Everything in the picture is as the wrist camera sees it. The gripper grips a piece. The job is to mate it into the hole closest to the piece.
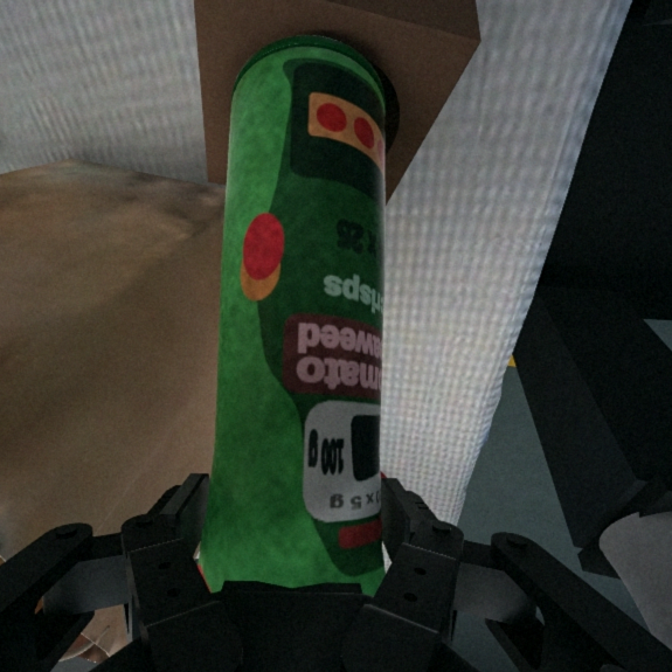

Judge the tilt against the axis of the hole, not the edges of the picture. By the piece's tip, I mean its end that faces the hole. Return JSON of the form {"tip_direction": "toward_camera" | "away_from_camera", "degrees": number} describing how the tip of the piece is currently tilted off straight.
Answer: {"tip_direction": "toward_camera", "degrees": 8}

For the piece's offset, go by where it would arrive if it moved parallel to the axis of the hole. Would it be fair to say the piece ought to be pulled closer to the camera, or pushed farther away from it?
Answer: pushed

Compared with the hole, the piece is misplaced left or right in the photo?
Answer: Left
